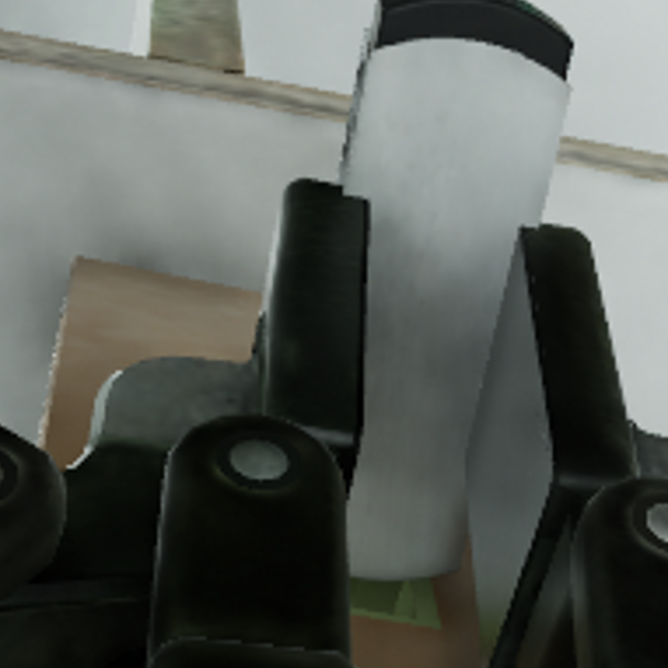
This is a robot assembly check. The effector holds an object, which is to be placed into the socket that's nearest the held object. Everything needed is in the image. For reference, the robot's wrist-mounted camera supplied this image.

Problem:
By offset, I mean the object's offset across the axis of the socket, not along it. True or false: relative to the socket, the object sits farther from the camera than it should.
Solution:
True
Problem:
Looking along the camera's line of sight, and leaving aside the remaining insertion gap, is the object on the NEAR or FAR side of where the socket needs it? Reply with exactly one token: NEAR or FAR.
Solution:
FAR
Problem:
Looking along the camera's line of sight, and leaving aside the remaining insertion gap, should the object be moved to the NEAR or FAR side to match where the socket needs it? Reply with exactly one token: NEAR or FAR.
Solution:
NEAR
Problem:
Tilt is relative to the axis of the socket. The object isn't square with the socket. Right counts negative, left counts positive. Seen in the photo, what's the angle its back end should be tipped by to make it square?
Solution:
-3.1°
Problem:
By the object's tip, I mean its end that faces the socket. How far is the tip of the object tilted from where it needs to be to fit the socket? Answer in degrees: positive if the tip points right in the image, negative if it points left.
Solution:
+3.1°
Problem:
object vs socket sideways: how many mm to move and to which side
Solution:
3.8 mm, left
